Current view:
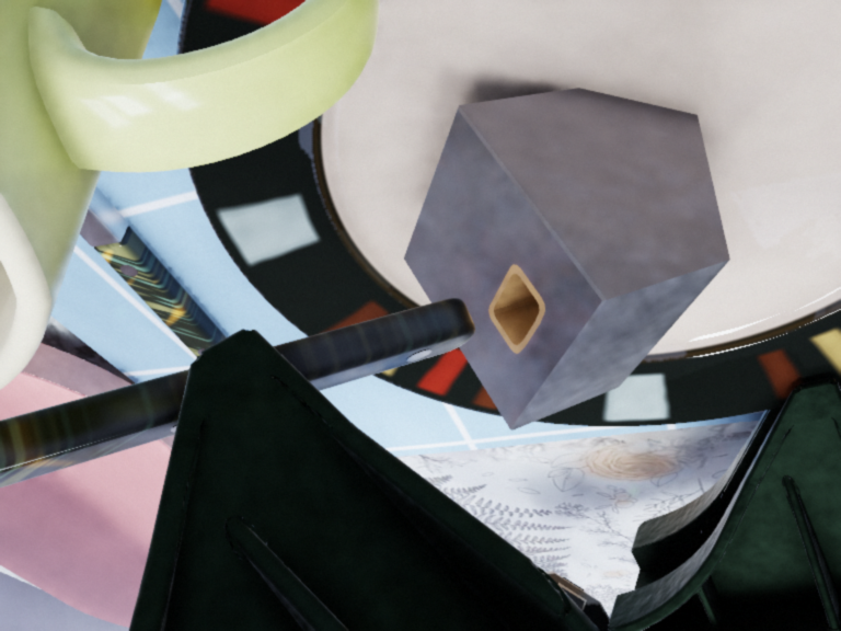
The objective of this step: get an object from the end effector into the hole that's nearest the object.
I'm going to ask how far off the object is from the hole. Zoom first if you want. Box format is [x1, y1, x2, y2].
[320, 200, 650, 530]
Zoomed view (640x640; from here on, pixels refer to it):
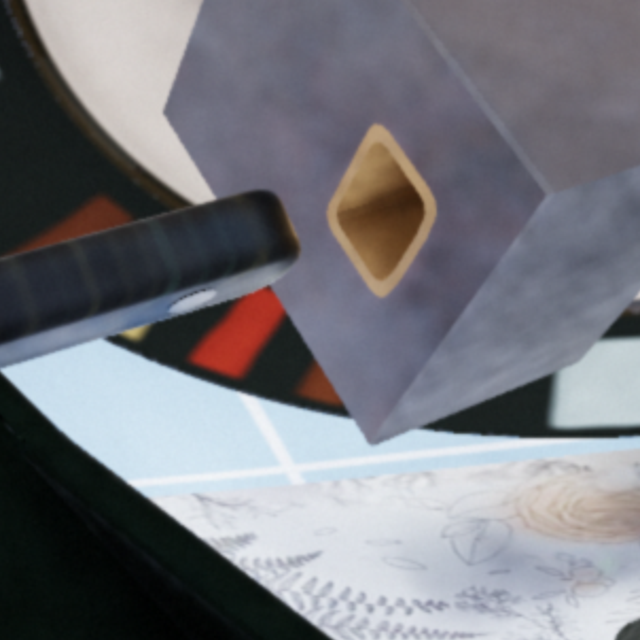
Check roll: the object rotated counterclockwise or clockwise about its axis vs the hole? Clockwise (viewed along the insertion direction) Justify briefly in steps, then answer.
Across its leading end, its midline runs from (269, 199) to (298, 267)
Matched to the hole, that would run from (266, 203) to (301, 263)
So it's rolled about 13° clockwise
Answer: clockwise
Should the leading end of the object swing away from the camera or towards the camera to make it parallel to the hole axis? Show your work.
If it were straight, the object would be seen about 59° from end-on
It's seen about 62° from end-on
Its back end leans 62 - 59 = 3° away from the camera, so its leading end points towards the camera
Answer: away
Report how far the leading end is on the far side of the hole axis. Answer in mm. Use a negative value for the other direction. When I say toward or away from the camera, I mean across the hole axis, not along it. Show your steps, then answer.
Leading end at (283, 233), hole at (379, 213)
Gap along the axis ≈ 9.4 mm
Pushed straight in, it lands at (354, 211)
Its miss has a component of 23.6 px away from the camera
Scale that way ≈ 5.24 px/mm
Offset = 23.6 / 5.24 = 4.5 mm
Answer: 4.5
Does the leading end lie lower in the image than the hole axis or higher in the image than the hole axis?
higher
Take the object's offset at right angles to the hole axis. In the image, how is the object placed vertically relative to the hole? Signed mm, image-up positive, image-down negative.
+1.1 mm
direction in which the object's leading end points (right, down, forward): [0.88, -0.24, 0.41]
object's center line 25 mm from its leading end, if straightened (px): (77, 297)
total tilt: 4°
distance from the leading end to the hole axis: 4.6 mm
